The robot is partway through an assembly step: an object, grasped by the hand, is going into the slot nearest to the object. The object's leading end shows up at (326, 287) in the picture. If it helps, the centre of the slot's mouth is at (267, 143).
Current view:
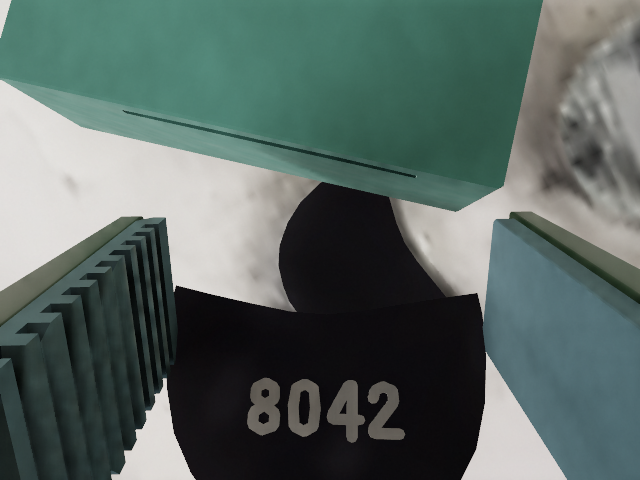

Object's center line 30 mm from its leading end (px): (320, 476)
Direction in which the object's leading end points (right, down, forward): [0.04, -0.94, 0.33]
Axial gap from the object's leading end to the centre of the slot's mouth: 22.6 mm
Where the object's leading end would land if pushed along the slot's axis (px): (355, 163)

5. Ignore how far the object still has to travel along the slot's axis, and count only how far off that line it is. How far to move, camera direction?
1.6 mm away from the camera.

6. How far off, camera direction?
1.6 mm too close to the camera.

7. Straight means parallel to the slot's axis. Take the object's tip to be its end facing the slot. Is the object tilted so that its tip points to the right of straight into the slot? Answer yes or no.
no

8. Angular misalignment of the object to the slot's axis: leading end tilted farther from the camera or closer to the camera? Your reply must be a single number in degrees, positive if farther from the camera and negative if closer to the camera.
16

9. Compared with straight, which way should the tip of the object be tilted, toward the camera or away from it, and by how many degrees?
Toward the camera, 16°
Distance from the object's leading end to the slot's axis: 16.2 mm
